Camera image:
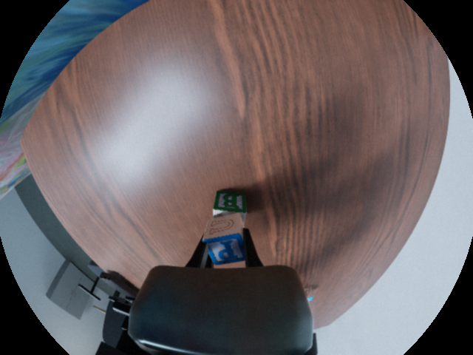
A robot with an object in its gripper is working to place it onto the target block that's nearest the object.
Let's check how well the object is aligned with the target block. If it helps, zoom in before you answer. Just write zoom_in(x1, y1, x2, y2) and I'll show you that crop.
zoom_in(190, 200, 290, 300)
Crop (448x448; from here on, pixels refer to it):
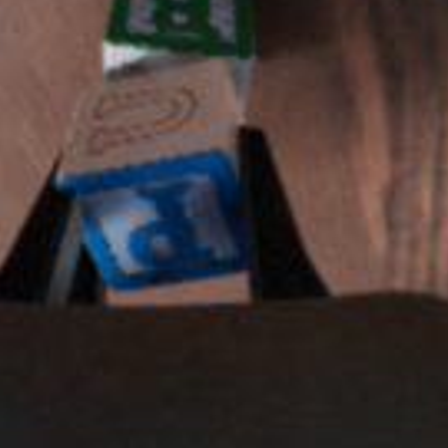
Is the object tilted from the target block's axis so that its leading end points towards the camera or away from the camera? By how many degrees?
10 degrees away
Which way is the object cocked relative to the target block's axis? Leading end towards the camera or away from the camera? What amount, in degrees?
10 degrees away
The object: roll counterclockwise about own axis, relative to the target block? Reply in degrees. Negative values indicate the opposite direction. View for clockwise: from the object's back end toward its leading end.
22
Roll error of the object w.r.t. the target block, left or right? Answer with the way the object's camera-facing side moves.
Left
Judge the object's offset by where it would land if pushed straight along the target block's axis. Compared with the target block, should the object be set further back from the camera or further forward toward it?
Further forward
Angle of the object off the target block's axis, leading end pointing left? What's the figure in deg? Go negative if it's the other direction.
-1
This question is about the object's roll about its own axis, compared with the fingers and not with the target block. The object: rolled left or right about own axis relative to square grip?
Left
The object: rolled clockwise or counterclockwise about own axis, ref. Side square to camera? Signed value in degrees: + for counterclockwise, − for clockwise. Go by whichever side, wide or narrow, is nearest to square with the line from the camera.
21
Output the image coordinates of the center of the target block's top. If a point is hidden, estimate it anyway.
(173, 102)
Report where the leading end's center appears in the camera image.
(172, 129)
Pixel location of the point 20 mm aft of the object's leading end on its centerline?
(166, 192)
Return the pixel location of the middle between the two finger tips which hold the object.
(168, 146)
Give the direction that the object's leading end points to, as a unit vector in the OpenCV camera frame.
[0.01, -0.33, 0.94]
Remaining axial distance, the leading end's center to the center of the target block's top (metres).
0.0051 m
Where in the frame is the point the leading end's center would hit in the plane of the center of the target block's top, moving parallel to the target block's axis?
(173, 112)
